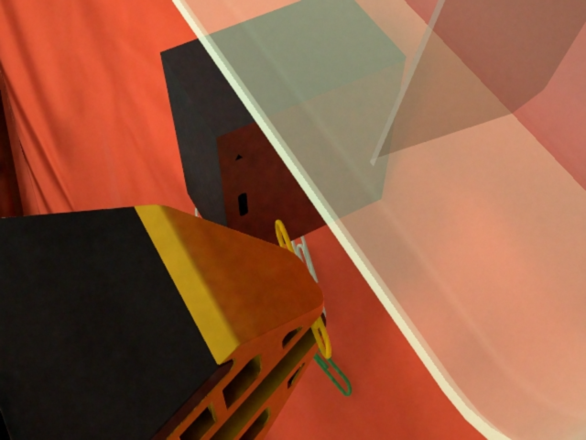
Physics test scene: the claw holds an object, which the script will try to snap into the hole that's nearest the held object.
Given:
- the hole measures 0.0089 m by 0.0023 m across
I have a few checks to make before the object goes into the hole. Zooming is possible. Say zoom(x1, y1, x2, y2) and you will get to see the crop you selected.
zoom(200, 140, 320, 260)
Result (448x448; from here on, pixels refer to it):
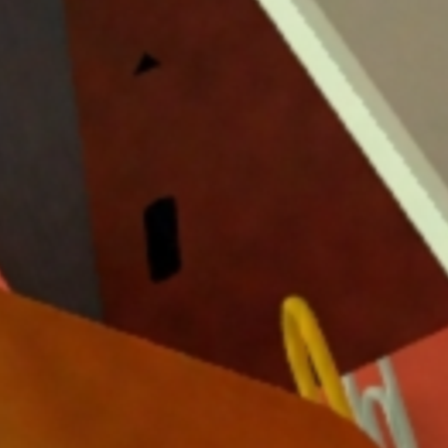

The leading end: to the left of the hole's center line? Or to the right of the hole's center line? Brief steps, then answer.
Leading end at [287, 306], hole at [162, 240]
Gap along the axis ≈ 8.4 mm
Pushed straight in, it lands at [224, 211]
Its miss has a component of 67.9 px to the right
Scale that way ≈ 15.73 px/mm
Offset = 67.9 / 15.73 = 4.3 mm
So: right

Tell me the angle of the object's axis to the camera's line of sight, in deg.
58
